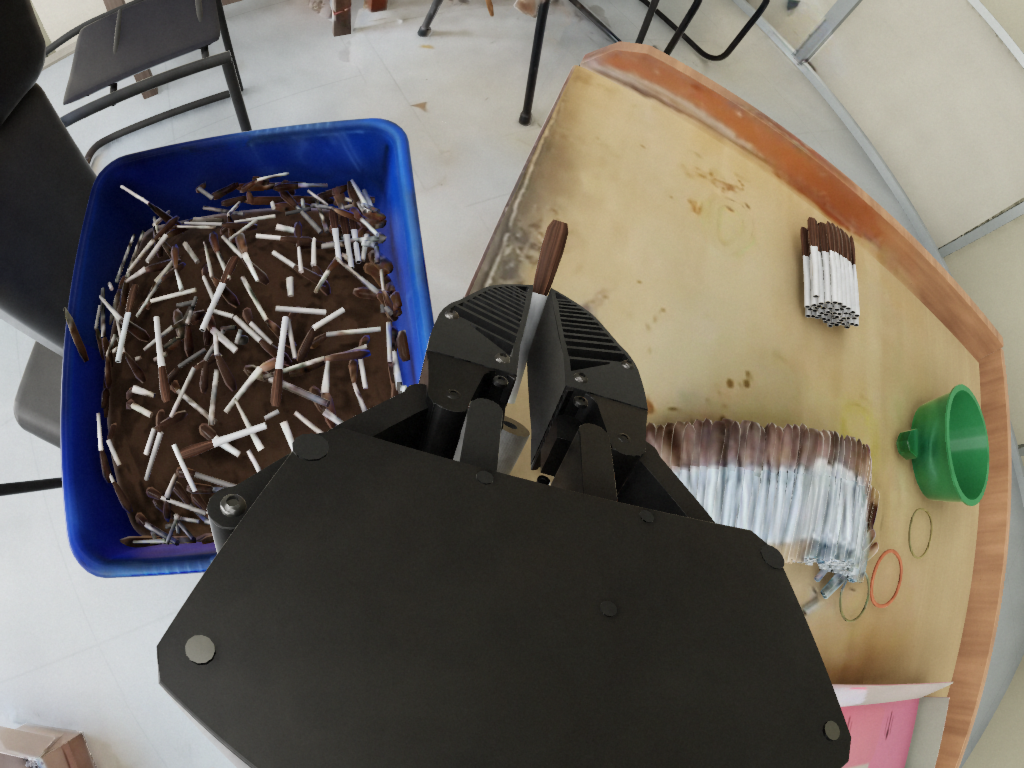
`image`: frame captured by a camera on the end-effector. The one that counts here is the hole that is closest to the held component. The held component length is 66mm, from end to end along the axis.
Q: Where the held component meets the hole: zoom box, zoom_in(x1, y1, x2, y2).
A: zoom_in(450, 310, 590, 450)
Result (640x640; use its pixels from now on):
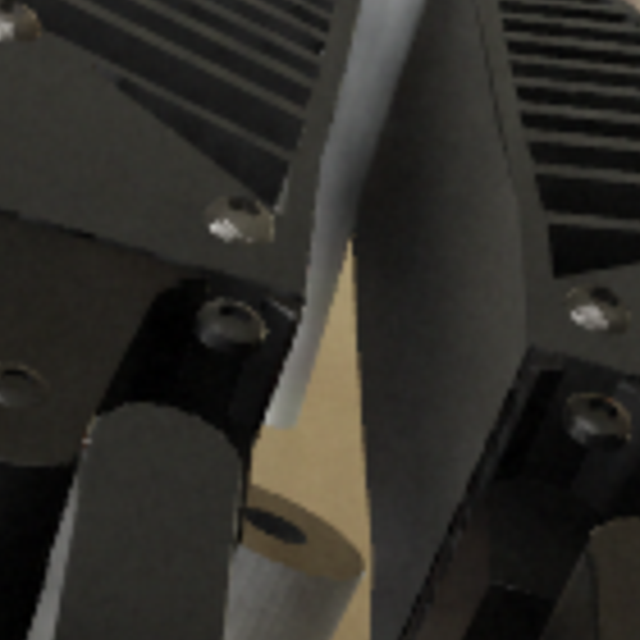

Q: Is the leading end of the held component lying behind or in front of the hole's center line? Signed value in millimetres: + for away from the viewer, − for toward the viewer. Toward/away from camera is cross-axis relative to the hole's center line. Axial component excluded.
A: -4.0

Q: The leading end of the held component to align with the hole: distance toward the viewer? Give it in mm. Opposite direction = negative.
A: -4.0

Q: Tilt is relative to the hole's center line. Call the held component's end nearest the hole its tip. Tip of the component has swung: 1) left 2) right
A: 2

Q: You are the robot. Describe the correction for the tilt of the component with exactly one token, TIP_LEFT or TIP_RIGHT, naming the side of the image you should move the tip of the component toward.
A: TIP_LEFT
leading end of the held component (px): (268, 418)
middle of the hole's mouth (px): (275, 526)
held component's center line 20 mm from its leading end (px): (337, 176)
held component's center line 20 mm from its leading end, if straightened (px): (377, 191)
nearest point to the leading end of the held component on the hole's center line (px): (322, 429)
